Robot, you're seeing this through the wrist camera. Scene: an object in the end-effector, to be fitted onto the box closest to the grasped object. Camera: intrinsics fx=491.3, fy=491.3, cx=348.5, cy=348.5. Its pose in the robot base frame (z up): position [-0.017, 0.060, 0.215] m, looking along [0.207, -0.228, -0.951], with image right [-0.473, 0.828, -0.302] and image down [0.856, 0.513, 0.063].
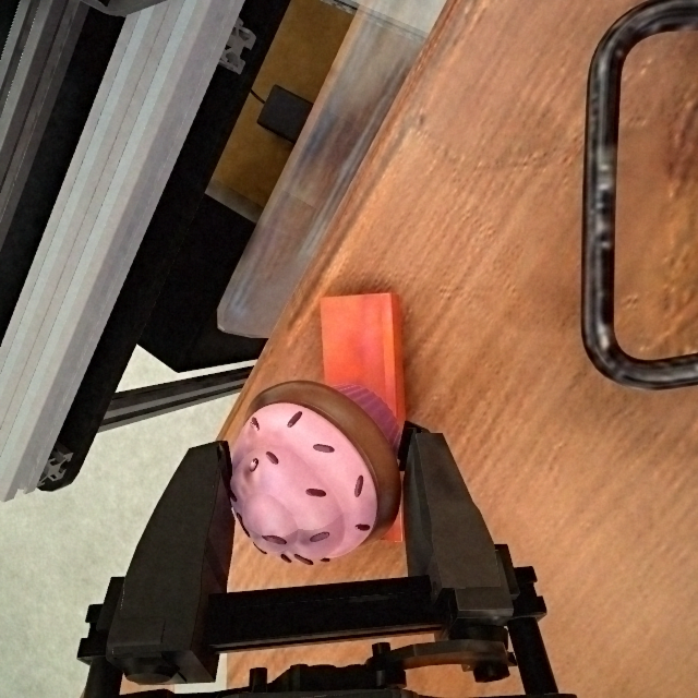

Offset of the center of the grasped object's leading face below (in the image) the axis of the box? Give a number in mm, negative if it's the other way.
-2.5
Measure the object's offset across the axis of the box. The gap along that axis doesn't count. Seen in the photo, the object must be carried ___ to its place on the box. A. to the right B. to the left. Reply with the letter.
B
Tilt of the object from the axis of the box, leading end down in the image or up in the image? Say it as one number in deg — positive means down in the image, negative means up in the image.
-15
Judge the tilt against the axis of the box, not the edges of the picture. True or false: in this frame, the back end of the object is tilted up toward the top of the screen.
False
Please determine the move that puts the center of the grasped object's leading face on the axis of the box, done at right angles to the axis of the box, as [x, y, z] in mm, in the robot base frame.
[5.1, -4.0, 0.0]
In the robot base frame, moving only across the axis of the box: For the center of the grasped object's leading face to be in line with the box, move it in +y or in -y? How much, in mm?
4.0 mm -y
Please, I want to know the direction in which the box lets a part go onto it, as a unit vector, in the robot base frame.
[0.00, 0.00, -1.00]
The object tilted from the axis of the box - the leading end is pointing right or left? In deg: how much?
13 degrees right
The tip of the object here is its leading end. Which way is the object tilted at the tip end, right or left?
Right
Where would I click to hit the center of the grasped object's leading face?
(359, 426)
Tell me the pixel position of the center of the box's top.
(360, 418)
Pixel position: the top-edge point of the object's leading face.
(352, 381)
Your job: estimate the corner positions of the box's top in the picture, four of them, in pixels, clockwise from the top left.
(318, 297), (391, 291), (404, 542), (332, 536)
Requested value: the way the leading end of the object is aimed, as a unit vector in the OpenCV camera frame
[0.49, -0.32, 0.81]
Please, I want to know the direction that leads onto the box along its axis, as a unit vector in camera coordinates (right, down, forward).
[0.30, -0.06, 0.95]
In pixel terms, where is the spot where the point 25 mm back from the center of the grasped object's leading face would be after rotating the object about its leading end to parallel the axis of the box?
(333, 445)
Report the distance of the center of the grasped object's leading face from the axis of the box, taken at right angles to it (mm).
6.5
